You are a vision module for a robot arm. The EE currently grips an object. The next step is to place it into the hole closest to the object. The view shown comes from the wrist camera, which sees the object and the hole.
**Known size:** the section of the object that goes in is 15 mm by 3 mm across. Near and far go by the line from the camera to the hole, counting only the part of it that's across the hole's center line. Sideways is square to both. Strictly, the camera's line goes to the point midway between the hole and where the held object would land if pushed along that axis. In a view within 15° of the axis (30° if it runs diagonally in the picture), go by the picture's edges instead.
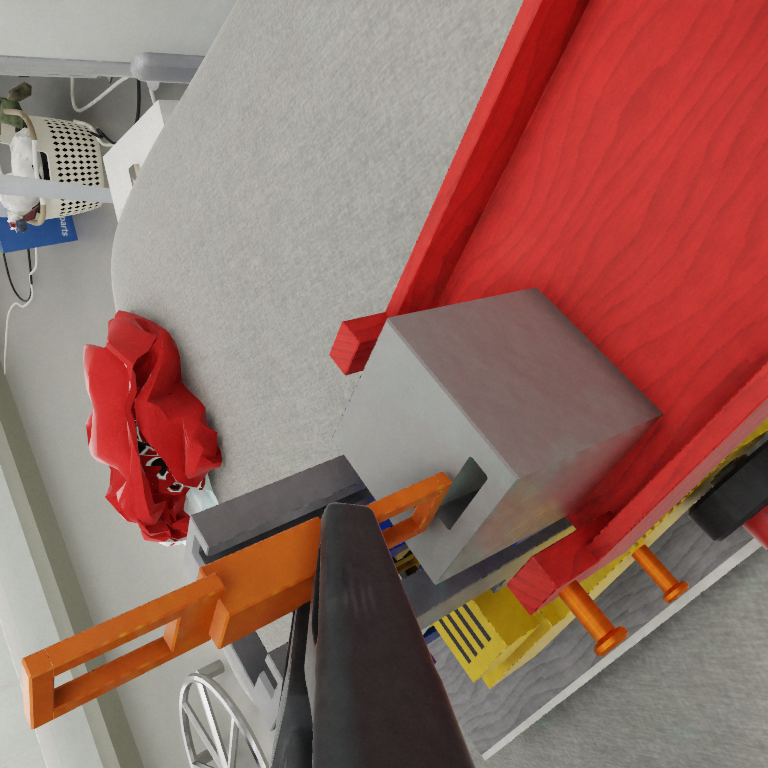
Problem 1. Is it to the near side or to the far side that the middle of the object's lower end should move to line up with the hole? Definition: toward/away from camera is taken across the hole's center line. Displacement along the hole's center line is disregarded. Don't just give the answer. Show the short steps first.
Leading end at [434, 501], hole at [459, 494]
Gap along the axis ≈ 0.9 mm
Pushed straight in, it lands at [438, 499]
Its miss has a component of 21.6 px to the far side
Scale that way ≈ 3.4 px/mm
Offset = 21.6 / 3.4 = 6.4 mm
=> Near side
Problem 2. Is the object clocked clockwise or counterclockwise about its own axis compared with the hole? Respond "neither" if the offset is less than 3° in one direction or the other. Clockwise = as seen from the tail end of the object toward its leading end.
Counterclockwise
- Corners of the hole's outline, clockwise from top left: [470, 455], [488, 477], [449, 531], [433, 509]
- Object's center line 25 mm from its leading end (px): [329, 551]
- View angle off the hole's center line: 50°
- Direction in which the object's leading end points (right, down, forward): [0.75, -0.24, 0.62]
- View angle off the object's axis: 52°
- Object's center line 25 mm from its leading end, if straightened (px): [327, 547]
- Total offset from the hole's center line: 6.4 mm
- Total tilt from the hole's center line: 2°
